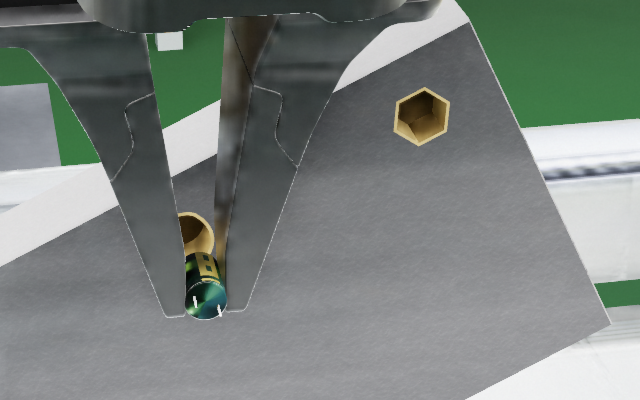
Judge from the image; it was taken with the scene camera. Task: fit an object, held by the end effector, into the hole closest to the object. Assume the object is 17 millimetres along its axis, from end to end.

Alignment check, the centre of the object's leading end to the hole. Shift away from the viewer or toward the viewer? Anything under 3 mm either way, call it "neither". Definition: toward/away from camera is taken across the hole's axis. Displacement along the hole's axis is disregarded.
Away
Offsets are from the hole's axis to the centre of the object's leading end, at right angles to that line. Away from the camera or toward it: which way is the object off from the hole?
toward
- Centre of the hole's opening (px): (183, 241)
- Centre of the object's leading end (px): (198, 270)
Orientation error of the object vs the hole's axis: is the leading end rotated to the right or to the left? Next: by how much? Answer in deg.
0°
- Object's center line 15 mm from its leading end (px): (207, 305)
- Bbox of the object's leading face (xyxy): [176, 250, 219, 289]
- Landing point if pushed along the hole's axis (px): (184, 221)
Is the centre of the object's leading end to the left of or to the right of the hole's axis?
Right
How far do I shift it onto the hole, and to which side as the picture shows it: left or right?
1.3 mm to the left
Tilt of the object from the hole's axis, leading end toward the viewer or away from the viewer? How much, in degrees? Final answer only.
0°
